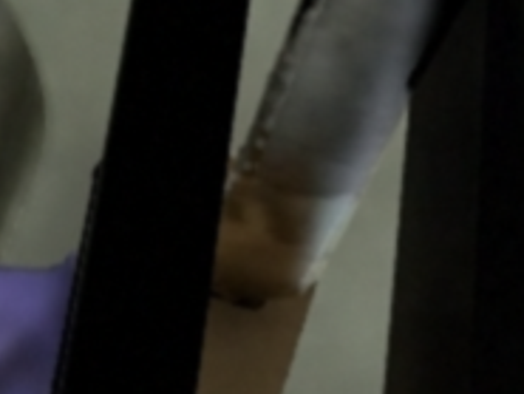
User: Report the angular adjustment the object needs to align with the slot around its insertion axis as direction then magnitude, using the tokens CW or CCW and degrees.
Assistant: CW 8
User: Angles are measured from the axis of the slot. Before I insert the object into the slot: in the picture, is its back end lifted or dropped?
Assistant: Dropped
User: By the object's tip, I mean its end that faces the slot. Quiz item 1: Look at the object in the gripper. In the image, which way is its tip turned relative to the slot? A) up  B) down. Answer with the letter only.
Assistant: A
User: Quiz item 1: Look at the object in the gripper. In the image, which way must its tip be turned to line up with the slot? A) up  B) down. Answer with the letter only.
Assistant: B
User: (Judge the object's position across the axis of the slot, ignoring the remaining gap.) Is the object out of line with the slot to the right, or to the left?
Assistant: right
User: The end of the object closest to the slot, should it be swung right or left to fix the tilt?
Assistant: It should be swung left.
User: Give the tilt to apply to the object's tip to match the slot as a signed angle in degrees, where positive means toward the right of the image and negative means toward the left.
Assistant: -11°
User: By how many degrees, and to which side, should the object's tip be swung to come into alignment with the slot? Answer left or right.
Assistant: 11 degrees, left
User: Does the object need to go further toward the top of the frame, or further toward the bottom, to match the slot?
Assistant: Further toward the top
